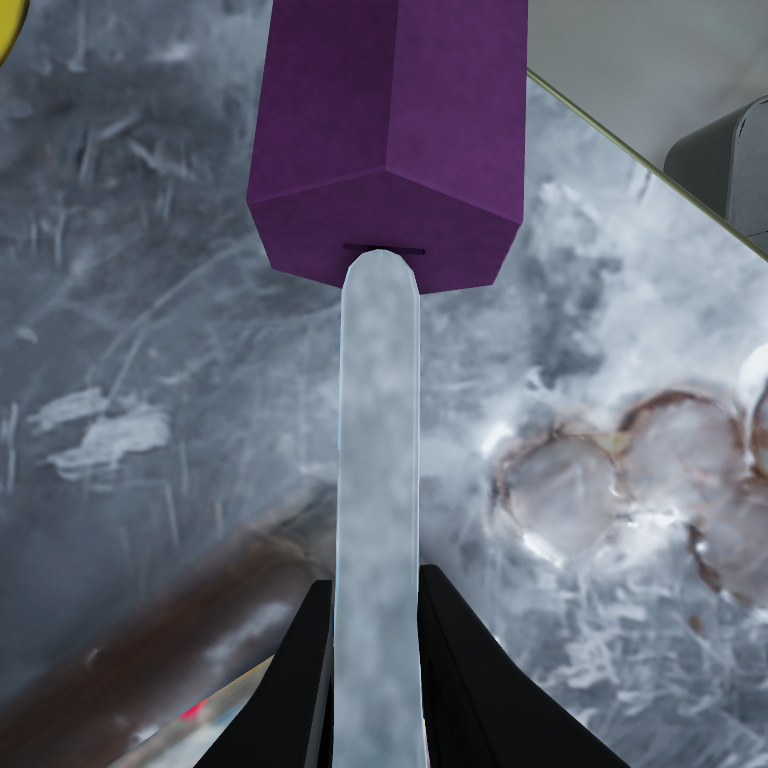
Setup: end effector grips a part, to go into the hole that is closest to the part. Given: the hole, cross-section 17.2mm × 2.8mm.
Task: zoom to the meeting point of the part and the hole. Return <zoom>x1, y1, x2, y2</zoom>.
<zoom>260, 220, 590, 550</zoom>
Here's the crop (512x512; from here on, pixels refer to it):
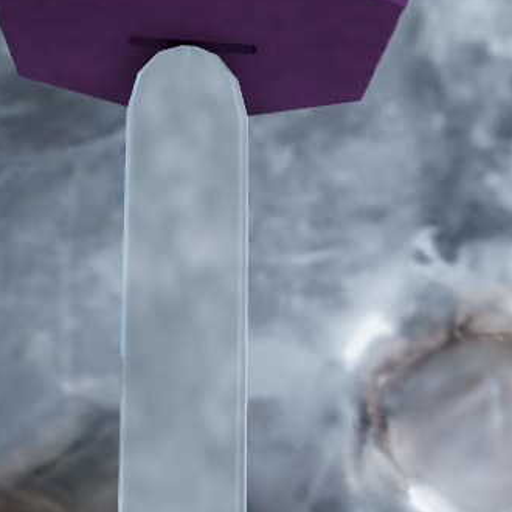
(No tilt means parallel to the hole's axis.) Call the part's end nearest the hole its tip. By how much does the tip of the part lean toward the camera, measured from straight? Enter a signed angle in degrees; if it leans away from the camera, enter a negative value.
3.1°
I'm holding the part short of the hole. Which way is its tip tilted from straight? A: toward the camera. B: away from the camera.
A
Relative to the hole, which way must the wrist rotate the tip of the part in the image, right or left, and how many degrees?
Right, 3.6 degrees
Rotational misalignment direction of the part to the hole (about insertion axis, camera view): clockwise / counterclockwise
clockwise
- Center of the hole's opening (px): (191, 45)
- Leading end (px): (188, 47)
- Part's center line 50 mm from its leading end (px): (183, 441)
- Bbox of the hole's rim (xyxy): [124, 35, 258, 54]
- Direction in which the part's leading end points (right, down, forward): [0.01, -0.98, 0.18]
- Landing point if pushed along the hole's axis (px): (188, 43)
